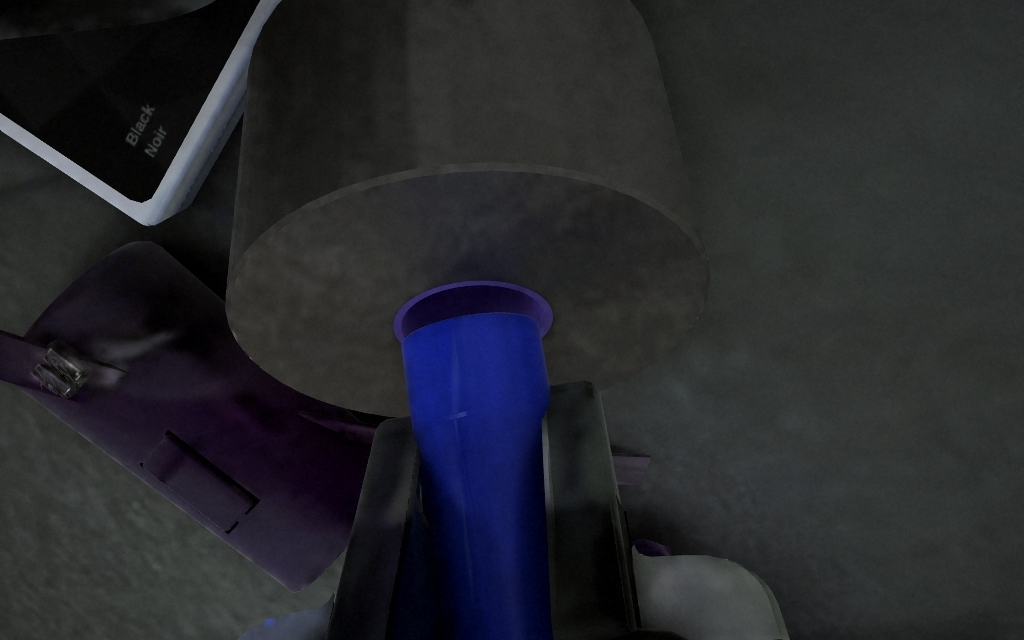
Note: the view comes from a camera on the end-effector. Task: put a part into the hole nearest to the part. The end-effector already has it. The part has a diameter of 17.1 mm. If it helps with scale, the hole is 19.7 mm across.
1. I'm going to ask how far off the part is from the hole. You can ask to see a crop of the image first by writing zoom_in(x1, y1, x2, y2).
zoom_in(170, 10, 800, 640)
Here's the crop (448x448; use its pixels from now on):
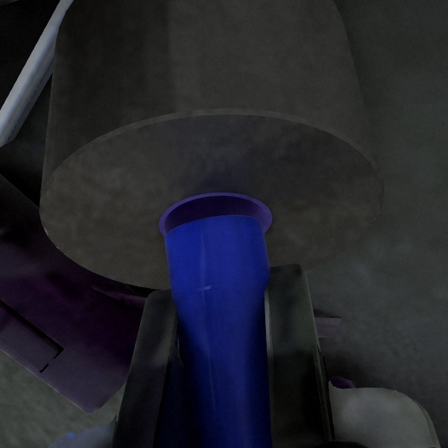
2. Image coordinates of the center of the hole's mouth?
[215, 223]
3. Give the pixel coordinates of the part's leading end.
[213, 231]
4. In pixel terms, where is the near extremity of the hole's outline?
[214, 195]
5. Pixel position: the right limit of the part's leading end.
[262, 223]
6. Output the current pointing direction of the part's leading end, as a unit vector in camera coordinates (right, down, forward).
[-0.16, -0.94, 0.29]
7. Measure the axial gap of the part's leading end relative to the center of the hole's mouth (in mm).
7 mm
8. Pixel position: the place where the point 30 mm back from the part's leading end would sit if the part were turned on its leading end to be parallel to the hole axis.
[226, 407]
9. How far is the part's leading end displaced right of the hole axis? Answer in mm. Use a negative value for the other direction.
-1
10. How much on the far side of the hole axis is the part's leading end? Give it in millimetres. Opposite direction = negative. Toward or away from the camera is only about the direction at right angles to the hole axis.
-9
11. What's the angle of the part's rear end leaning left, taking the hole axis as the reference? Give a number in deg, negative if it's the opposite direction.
-4
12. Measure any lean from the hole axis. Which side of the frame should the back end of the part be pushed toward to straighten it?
Left
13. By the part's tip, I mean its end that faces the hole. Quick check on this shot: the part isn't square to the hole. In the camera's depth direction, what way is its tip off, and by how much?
Toward the camera, 13°
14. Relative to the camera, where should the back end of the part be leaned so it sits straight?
Toward the camera
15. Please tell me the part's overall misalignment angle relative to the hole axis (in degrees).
14°
